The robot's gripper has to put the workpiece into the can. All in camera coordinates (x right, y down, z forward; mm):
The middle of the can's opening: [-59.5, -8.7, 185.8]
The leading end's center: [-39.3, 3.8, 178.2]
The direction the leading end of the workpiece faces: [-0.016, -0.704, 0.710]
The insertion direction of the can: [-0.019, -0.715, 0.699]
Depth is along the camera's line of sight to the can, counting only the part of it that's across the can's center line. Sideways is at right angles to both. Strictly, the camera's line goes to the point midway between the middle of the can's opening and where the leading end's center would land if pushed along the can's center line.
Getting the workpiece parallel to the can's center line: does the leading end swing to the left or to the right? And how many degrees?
0.5° left
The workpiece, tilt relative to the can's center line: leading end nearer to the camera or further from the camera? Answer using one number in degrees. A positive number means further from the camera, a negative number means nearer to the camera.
0.8
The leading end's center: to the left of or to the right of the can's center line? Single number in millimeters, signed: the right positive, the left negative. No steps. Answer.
19.9
